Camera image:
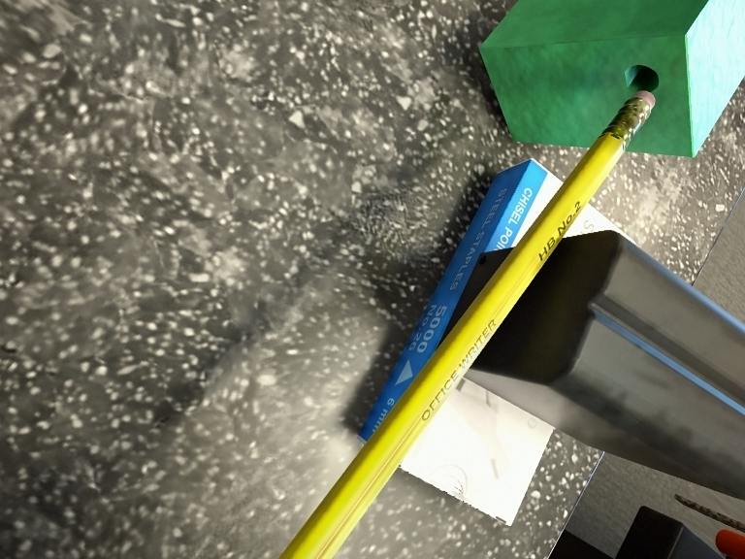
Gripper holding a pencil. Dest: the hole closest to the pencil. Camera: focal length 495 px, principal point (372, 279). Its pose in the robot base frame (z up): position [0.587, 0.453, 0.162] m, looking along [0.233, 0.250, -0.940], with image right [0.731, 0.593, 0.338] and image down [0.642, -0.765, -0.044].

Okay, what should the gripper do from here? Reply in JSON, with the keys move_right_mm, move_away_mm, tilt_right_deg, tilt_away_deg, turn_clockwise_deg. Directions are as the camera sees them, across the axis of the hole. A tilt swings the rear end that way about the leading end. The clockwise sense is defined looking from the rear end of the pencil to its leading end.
{"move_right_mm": -3.8, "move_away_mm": -0.3, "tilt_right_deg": 2, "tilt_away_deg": 5, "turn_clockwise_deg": 0}
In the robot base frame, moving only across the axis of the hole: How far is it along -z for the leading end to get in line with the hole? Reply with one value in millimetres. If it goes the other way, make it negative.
1.5
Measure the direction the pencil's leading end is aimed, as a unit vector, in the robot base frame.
[0.07, 1.00, -0.07]
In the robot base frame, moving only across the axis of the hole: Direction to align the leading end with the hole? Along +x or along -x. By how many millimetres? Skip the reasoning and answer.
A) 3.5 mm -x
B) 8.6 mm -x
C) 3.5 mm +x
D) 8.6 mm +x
A
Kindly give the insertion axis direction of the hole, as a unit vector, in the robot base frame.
[0.00, 1.00, 0.00]
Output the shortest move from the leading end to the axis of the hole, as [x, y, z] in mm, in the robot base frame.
[-3.5, 0.0, -1.5]
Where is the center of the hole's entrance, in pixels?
(640, 79)
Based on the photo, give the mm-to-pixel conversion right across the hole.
3.7
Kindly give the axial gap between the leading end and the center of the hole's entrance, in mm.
5.2 mm
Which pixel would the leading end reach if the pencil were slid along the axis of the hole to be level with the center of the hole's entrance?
(652, 86)
